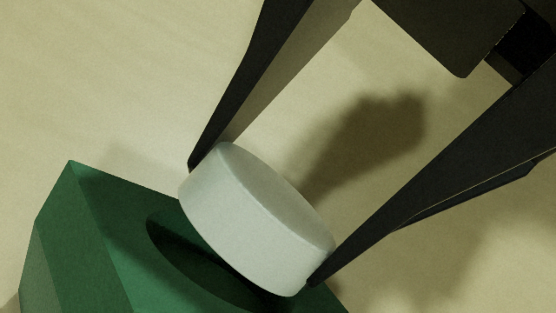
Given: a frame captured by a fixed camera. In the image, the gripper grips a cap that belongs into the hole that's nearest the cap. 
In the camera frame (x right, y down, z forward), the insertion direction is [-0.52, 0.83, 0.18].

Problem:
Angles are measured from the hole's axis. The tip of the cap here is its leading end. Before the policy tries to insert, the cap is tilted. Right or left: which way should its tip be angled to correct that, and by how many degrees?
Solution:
Right, 10 degrees
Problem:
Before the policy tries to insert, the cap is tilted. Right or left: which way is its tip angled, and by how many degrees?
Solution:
Left, 10 degrees
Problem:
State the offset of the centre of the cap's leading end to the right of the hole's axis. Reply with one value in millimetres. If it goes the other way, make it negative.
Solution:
0.5
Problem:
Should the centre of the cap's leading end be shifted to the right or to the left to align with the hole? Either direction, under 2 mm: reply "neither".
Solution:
neither
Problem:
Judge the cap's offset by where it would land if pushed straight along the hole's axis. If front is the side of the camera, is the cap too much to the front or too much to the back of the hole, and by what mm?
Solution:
Too much to the back, 9.1 mm.
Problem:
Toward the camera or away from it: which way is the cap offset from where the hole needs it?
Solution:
Away
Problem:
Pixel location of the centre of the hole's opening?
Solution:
(222, 260)
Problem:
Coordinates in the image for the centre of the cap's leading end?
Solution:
(238, 238)
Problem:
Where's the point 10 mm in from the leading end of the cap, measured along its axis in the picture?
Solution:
(262, 212)
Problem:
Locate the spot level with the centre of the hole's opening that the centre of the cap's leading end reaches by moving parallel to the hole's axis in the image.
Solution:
(229, 252)
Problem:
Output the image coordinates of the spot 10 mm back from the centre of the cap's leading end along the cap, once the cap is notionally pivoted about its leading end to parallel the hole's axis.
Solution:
(257, 208)
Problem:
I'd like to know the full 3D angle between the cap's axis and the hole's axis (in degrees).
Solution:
10
